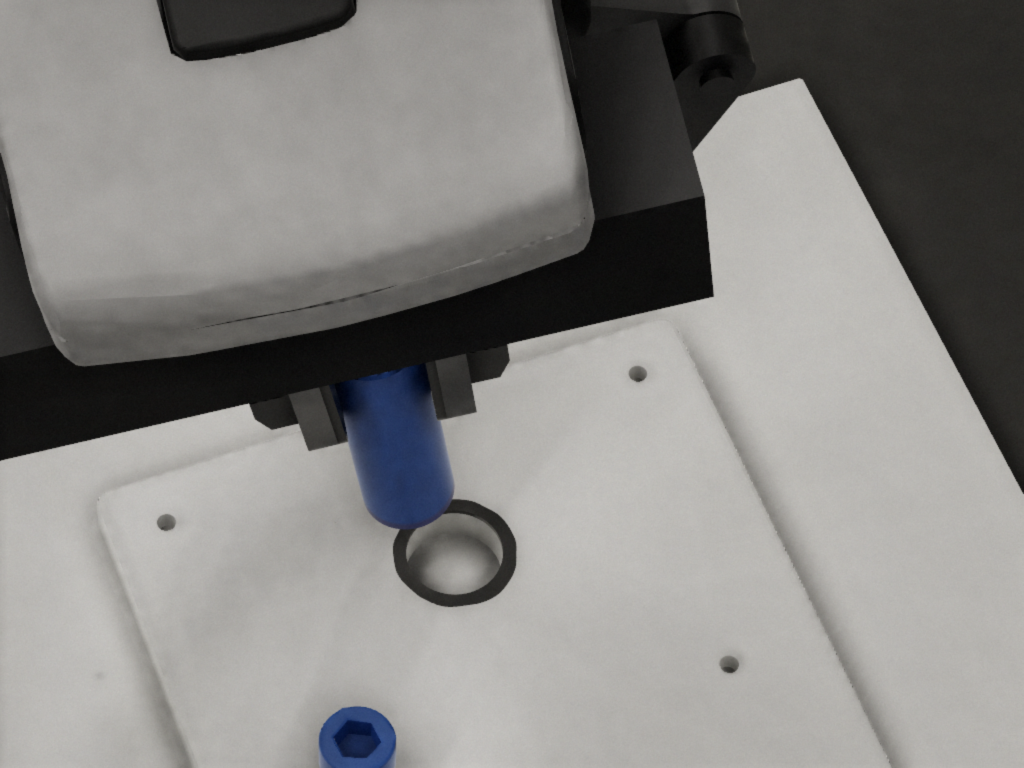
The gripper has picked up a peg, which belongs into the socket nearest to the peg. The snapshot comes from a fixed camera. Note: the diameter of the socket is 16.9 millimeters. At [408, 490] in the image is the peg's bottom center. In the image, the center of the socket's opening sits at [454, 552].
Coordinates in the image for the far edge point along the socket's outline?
[455, 510]

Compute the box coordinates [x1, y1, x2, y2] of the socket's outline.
[405, 510, 503, 594]

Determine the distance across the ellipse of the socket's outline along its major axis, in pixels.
97 px

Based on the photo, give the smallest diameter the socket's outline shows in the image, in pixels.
84 px

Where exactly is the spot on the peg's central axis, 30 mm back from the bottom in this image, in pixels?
[387, 401]

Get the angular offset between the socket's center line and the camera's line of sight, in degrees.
29.9°

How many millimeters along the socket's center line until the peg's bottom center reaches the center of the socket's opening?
15 mm

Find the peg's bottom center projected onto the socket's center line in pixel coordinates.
[456, 507]

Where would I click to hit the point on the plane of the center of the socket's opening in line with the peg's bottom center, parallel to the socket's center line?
[407, 534]

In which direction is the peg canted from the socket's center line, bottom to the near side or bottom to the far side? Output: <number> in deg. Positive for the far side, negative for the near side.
1.1

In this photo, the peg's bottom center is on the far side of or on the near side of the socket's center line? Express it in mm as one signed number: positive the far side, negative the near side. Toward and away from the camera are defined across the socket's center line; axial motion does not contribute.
3

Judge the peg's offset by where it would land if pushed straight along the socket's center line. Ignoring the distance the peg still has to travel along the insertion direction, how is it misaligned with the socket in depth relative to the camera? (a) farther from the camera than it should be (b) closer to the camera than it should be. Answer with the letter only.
a

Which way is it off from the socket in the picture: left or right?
Left

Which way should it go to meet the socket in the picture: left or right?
Right

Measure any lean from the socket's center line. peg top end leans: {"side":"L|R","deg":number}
{"side":"L","deg":7.4}

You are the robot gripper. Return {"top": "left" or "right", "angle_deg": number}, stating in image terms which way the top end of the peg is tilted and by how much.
{"top": "left", "angle_deg": 7.4}
